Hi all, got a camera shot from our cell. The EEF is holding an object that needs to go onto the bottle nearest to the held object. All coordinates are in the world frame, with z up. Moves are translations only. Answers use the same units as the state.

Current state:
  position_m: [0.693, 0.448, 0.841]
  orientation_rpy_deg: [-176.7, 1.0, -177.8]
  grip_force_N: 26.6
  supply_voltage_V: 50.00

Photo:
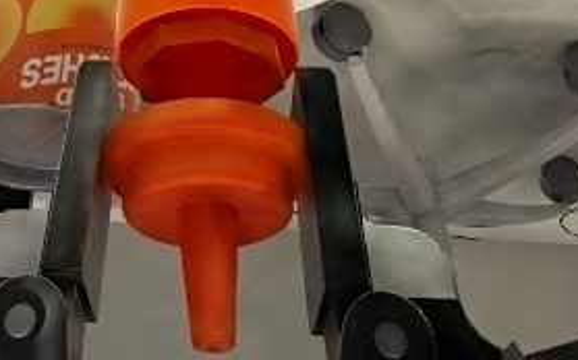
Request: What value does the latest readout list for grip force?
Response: 26.6 N
